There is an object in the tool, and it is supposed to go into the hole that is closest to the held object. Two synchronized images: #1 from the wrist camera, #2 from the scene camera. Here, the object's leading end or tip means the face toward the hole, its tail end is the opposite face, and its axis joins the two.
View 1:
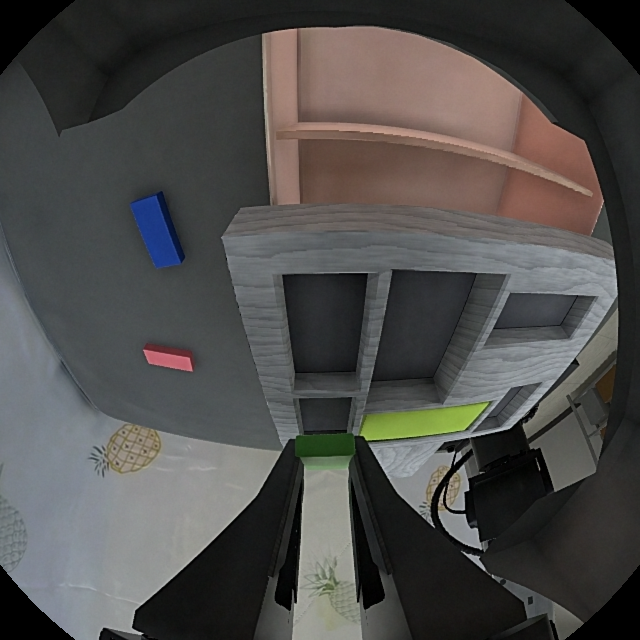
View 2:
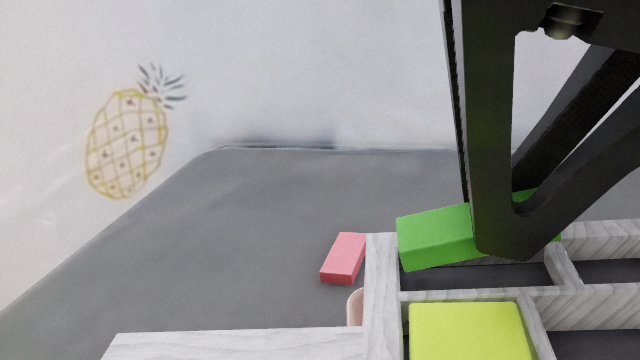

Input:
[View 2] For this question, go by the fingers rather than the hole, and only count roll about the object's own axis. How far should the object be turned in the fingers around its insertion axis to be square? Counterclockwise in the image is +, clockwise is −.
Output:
-1.6°
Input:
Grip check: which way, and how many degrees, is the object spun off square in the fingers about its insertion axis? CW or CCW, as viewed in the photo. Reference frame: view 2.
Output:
CCW 1.6°
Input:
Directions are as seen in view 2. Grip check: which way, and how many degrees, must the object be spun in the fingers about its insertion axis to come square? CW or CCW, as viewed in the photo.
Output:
CW 1.6°
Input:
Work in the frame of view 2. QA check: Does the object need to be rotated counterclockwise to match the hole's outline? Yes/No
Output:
No
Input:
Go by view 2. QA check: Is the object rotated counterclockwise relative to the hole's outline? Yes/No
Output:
Yes
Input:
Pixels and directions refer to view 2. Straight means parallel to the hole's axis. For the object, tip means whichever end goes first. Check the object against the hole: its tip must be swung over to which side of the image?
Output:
Left
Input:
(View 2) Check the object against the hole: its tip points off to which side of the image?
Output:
Right
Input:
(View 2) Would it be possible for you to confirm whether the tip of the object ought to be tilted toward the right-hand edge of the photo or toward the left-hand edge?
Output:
It ought to be tilted toward the left-hand edge.
